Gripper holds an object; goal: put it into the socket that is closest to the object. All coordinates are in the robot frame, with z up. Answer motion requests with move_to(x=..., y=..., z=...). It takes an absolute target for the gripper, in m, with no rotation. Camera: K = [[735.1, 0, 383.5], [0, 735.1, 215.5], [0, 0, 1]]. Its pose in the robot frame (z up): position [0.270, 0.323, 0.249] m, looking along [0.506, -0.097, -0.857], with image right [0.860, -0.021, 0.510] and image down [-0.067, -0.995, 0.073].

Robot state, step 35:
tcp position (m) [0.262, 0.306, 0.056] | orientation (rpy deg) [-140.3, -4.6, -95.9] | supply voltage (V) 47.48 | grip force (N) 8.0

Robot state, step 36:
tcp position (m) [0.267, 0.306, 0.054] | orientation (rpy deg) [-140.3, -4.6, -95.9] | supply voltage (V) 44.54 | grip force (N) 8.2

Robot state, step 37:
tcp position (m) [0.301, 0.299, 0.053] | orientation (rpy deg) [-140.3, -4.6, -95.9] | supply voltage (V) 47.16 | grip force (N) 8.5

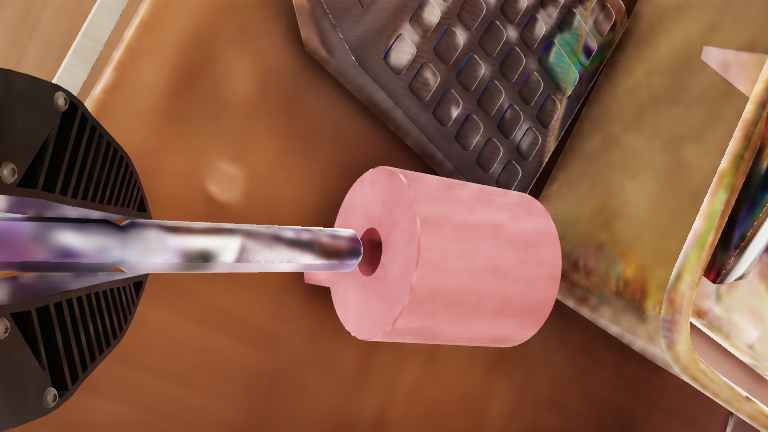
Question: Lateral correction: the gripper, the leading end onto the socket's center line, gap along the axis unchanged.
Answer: move_to(x=0.301, y=0.299, z=0.049)
